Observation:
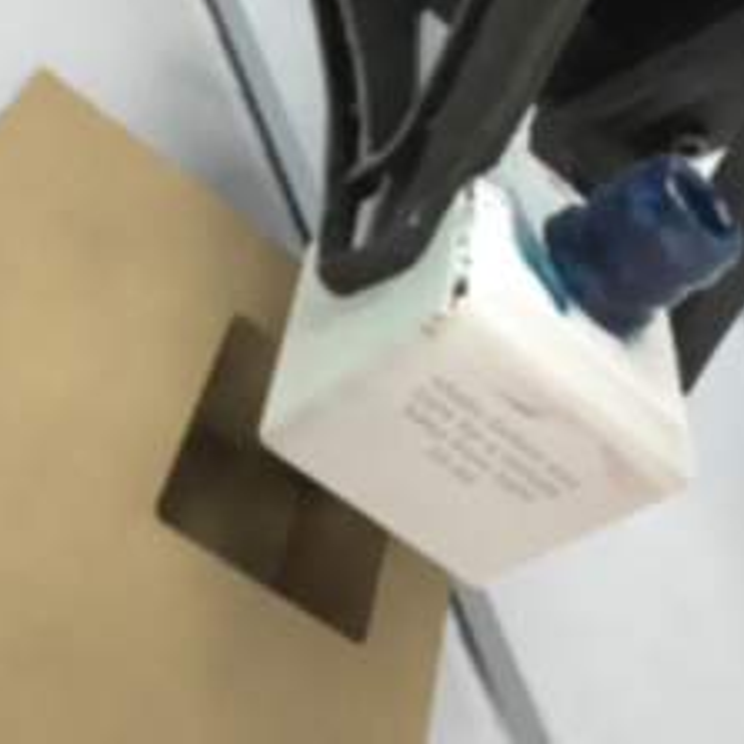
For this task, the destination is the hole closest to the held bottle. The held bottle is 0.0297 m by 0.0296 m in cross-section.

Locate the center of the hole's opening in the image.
(296, 470)
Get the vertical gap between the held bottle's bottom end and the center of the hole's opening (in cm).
2.16
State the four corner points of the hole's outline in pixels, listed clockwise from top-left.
(234, 309), (409, 435), (364, 649), (151, 515)
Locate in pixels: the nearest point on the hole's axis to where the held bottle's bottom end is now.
(413, 407)
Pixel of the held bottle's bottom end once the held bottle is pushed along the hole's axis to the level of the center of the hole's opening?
(268, 474)
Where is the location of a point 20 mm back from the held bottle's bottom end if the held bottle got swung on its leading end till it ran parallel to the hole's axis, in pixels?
(521, 335)
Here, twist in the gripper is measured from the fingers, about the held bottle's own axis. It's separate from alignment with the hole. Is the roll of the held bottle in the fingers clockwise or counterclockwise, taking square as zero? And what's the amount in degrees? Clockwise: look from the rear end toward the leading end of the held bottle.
0 deg
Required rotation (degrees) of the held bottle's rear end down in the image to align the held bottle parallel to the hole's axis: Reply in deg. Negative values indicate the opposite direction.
4
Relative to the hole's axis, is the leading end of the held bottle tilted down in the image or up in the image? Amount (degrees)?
4 deg down
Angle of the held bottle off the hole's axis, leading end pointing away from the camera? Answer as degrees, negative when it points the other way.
-5
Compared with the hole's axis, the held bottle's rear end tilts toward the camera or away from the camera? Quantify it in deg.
5 deg away
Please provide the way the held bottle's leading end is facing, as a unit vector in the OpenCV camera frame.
[-0.65, 0.54, 0.53]
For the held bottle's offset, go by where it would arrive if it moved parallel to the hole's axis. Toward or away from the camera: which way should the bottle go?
Away from the camera
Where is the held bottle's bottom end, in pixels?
(385, 410)
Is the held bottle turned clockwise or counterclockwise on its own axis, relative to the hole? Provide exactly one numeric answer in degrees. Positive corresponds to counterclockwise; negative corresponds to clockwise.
0
